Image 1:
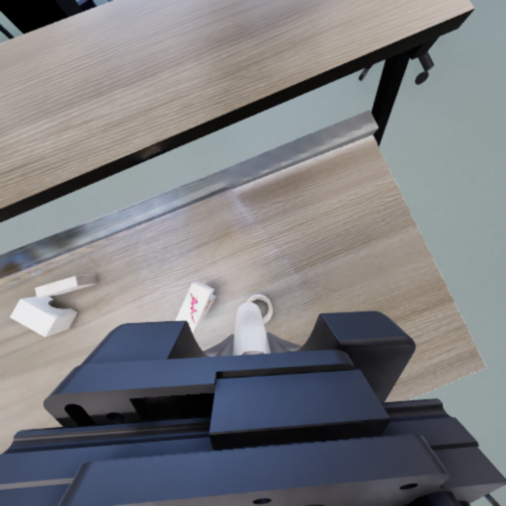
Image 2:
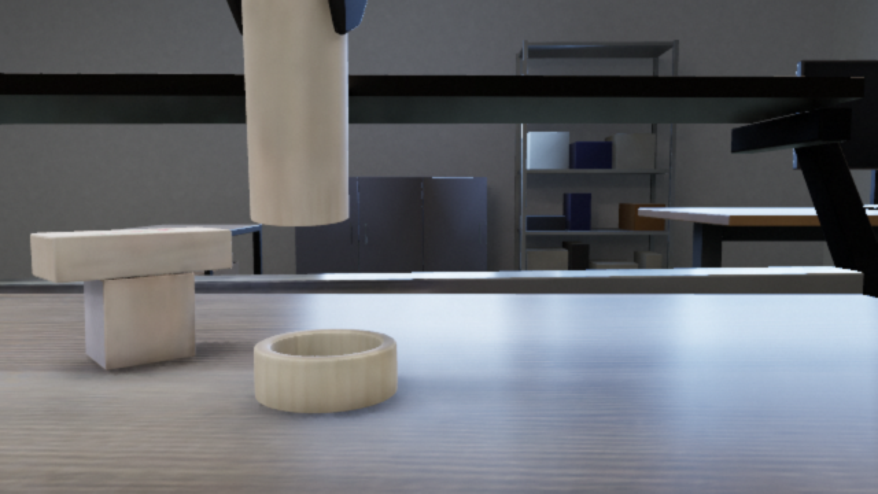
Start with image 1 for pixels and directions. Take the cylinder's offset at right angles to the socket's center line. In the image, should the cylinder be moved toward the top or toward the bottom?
Bottom

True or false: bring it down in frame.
True

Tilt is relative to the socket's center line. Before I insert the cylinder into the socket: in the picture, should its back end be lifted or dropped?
Lifted

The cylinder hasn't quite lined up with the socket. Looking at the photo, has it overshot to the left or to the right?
It has overshot to the left.

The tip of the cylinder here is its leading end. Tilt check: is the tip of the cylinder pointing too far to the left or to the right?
left
